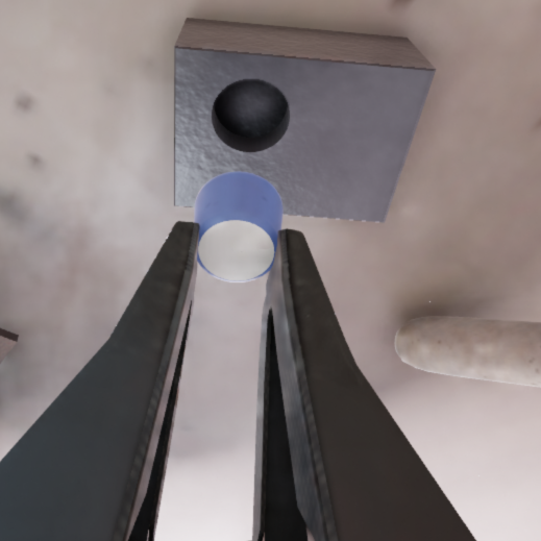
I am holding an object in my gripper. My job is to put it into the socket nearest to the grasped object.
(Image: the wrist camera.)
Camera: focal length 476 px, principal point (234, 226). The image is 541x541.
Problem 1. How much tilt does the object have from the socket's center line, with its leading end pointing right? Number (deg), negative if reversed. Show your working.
Leading end at (238, 209)
10 mm back along its center line: (237, 235)
If it were straight, that would be at (237, 237)
The difference has a component of 0.5 px left
At about 4.83 px/mm, that's 0.5 / 4.83 = 0.1 mm
Its tail end leans asin(0.1 / 10) = 1° that way, so its leading end points right
Final answer: 1
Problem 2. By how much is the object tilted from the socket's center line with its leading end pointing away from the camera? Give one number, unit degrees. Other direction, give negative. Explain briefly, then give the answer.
If it were straight, the object would be seen about 35° from end-on
It's seen about 32° from end-on
Its tail end leans 35 - 32 = 3° toward the camera, so its leading end points away from the camera
Final answer: 3
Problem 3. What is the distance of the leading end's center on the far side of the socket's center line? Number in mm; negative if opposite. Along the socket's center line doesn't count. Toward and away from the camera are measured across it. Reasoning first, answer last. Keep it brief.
Leading end at (238, 209), socket at (250, 117)
Gap along the axis ≈ 32.2 mm
Pushed straight in, it lands at (241, 143)
Its miss has a component of 25.9 px away from the camera
Scale that way ≈ 3.37 px/mm
Offset = 25.9 / 3.37 = 7.7 mm
Final answer: 7.7
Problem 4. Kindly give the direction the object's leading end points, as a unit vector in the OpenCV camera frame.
[0.04, -0.56, 0.83]
